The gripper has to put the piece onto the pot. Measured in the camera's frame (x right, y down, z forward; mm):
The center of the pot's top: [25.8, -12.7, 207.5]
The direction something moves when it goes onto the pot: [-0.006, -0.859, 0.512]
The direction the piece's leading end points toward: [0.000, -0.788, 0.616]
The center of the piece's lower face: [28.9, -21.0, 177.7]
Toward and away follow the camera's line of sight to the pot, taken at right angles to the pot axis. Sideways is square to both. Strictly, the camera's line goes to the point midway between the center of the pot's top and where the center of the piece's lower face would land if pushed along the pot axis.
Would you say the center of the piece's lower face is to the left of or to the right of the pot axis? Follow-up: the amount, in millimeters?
8 mm right
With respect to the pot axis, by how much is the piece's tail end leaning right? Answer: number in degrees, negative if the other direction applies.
0.9
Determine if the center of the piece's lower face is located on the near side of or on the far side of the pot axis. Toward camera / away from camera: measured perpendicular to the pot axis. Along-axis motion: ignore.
Near side
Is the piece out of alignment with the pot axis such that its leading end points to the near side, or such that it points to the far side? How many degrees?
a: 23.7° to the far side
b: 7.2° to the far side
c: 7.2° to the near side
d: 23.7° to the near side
b
